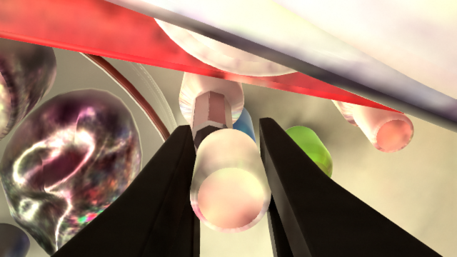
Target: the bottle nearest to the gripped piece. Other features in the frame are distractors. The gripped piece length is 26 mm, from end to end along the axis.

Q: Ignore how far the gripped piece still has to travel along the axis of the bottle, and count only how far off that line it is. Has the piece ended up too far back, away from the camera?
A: Yes
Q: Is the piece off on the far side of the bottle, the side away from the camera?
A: Yes
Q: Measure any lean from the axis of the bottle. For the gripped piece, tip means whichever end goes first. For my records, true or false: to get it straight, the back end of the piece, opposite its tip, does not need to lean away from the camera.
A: False
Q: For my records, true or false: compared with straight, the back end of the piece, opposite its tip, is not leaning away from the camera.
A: True
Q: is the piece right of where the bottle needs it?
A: yes
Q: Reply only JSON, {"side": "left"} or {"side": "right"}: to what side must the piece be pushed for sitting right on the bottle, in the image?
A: {"side": "left"}
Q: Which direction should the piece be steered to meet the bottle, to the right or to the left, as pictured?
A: It should be steered to the left.
